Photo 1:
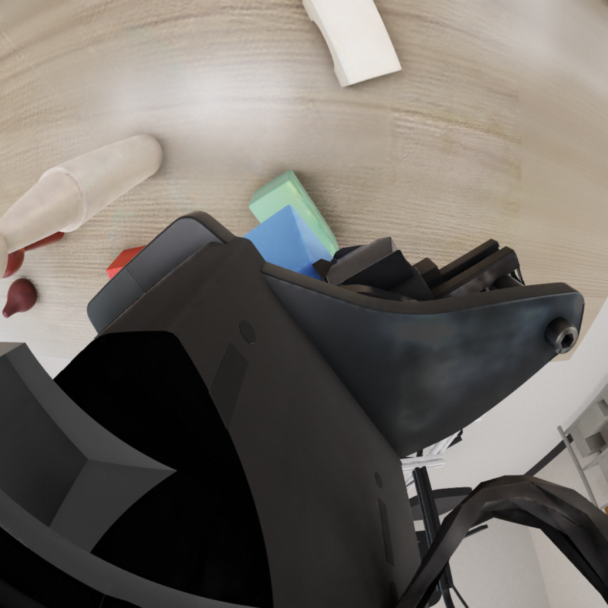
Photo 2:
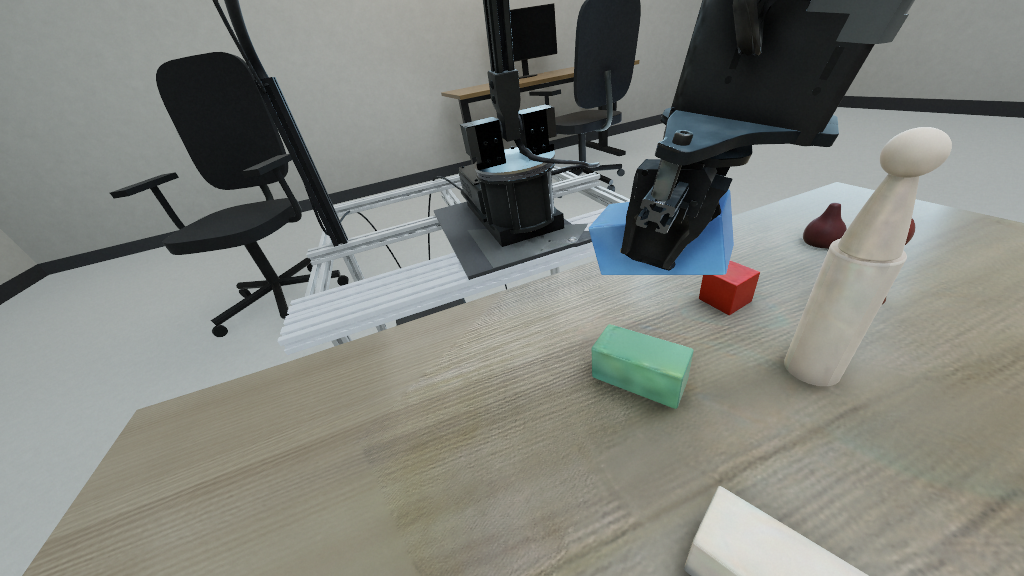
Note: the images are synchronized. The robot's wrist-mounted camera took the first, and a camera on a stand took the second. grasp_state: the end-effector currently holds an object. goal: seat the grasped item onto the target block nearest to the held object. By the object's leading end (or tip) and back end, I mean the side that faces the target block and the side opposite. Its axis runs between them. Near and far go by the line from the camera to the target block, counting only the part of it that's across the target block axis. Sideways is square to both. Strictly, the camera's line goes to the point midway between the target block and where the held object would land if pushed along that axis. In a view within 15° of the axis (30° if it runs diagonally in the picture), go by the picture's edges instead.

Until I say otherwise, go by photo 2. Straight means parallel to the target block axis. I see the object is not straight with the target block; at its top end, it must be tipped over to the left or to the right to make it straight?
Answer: It must be tipped to the right.
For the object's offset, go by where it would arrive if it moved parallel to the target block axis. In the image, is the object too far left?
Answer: No
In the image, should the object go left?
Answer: Yes
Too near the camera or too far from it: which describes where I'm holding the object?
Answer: Too near the camera.
